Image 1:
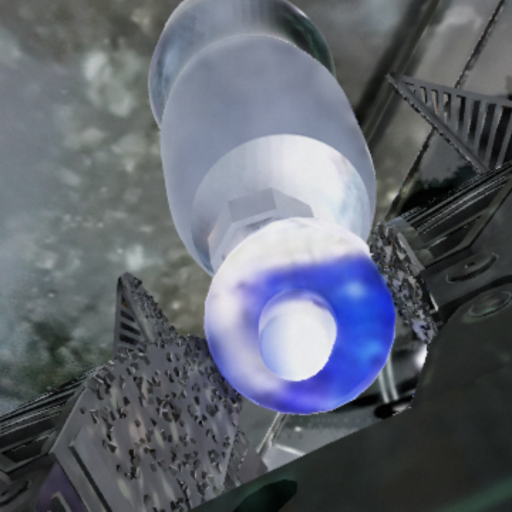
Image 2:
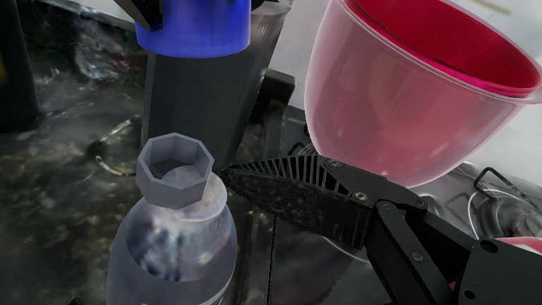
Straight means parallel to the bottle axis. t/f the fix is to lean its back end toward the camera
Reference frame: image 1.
false
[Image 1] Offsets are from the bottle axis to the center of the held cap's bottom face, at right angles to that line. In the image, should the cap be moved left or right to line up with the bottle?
Left
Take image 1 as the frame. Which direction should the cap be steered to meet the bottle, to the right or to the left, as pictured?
It should be steered to the left.
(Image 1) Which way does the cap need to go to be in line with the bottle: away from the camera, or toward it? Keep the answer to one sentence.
It needs to go away from the camera.
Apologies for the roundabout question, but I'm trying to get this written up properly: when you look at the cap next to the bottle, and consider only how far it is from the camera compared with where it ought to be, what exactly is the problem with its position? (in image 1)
It's too close to the camera
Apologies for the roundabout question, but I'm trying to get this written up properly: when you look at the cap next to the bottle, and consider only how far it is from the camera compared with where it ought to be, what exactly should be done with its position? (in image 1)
Move it farther from the camera
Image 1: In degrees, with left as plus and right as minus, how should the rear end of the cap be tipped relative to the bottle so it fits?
-5°
